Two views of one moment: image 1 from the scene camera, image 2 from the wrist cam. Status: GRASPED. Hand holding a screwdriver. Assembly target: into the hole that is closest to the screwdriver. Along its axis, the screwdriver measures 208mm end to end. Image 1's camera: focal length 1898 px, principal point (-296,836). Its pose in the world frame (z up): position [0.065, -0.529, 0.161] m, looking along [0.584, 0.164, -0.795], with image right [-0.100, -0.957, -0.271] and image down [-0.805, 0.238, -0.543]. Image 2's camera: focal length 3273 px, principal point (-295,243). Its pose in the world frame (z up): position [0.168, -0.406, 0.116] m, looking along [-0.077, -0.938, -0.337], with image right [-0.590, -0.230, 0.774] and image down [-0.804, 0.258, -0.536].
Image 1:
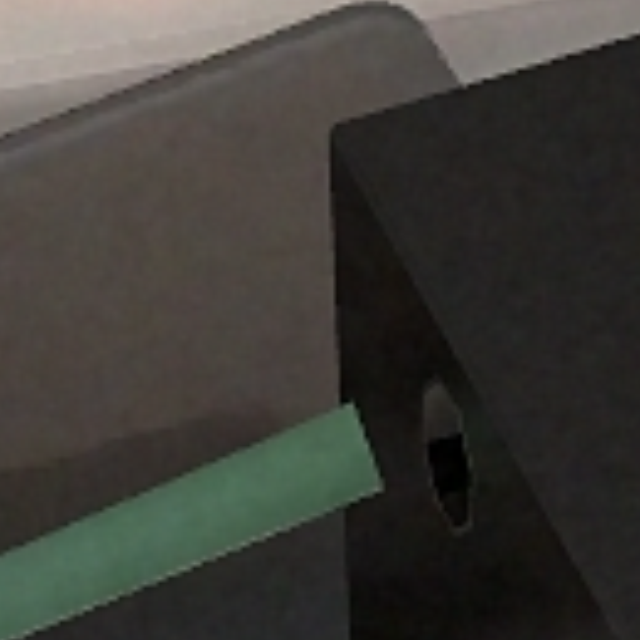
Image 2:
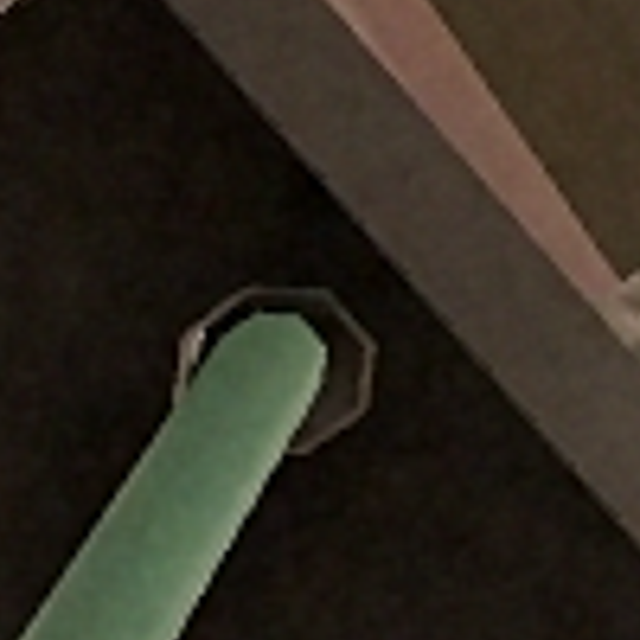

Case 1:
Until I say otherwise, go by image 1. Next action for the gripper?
Swing the screwdriver's back end 8° toward the top of the picture and 9° nearer to the camera, pivoting on its leading end. Move the screwdriver 1.7 mm toward the bottom of the picture. Then push it straight in.
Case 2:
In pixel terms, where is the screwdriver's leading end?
(371,445)
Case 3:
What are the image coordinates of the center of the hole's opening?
(447,459)
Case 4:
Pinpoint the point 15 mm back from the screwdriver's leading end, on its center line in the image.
(103,557)
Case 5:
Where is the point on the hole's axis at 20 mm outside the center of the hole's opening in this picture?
(72,558)
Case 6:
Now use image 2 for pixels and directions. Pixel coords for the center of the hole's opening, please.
(274,373)
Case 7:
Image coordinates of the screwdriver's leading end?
(270,360)
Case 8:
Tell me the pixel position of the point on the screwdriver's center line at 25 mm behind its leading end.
(117,612)
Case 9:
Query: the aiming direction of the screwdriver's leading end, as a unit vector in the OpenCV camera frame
[0.39, -0.36, 0.85]
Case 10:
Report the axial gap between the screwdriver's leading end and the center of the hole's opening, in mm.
3.6 mm
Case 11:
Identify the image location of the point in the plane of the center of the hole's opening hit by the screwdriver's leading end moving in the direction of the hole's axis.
(275,338)
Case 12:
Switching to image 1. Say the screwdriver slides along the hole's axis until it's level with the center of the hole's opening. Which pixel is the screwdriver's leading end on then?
(439,427)
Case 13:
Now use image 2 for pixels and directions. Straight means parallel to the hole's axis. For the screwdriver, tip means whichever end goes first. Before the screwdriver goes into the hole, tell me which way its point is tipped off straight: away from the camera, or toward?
Toward
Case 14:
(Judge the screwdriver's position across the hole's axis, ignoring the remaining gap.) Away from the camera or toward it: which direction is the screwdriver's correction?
Away from the camera.
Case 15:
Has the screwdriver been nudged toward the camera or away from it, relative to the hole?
Toward it
